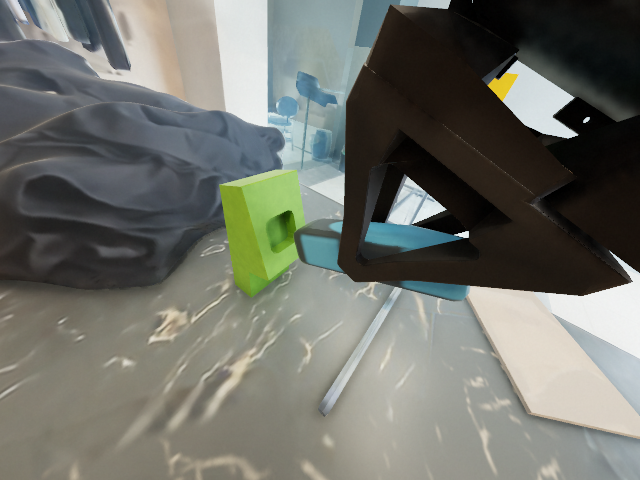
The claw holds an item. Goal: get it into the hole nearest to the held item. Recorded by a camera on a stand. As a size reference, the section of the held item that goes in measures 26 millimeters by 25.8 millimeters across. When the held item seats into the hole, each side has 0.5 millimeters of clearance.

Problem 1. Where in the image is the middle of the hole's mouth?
(282, 231)
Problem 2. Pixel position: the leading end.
(305, 239)
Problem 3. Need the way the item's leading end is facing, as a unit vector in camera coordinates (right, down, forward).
[-0.78, -0.12, 0.61]
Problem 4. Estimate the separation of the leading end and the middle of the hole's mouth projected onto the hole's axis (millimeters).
17.7
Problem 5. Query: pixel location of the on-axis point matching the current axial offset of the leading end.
(301, 236)
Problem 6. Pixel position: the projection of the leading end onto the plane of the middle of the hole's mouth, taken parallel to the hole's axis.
(287, 235)
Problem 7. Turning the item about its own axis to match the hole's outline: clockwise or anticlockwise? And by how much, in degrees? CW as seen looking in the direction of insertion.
0°
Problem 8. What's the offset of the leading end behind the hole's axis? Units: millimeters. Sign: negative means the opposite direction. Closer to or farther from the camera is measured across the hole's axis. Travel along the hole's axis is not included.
5.1
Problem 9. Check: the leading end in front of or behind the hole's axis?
behind
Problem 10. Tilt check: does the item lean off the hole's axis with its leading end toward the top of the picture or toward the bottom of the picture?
down
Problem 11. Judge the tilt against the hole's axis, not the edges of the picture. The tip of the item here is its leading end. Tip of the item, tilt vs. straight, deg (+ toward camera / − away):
-4°
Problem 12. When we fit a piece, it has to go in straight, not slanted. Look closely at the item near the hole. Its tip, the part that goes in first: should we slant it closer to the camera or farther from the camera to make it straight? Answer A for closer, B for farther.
A
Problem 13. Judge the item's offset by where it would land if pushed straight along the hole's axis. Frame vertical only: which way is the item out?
Toward the bottom
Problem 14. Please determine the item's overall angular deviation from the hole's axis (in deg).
5
